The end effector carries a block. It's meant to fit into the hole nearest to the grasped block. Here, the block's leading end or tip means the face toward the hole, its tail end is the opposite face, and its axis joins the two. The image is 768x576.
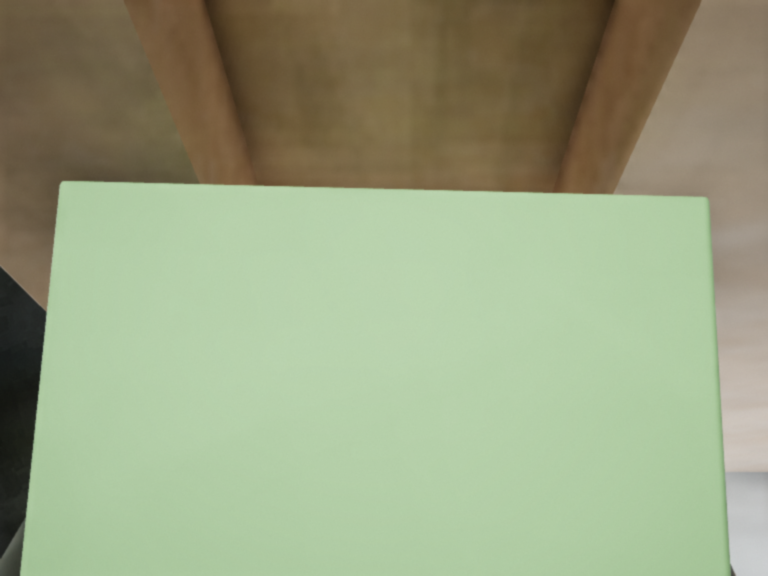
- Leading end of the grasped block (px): (379,310)
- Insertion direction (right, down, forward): [0.01, -0.92, 0.38]
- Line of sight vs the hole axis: 64 degrees
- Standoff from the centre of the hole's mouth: 8.0 mm
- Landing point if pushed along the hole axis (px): (380,223)
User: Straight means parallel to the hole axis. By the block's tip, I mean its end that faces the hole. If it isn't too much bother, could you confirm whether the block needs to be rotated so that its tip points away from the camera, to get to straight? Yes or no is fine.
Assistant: Yes
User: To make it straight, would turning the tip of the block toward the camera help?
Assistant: No
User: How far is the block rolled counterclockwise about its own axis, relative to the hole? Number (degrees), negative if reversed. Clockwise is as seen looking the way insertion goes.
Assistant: -2
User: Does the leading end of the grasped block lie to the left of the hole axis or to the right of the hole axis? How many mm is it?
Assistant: 2.3 mm left
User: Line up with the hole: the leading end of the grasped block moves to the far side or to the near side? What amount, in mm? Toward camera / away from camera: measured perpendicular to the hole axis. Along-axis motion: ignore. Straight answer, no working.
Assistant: 2.4 mm to the far side
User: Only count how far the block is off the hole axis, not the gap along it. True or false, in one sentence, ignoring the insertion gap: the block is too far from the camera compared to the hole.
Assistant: False, it is not too far from the camera.
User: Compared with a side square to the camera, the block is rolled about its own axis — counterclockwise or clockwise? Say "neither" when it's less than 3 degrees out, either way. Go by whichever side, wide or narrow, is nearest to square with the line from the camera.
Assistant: neither
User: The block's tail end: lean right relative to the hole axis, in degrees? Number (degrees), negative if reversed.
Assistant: -1
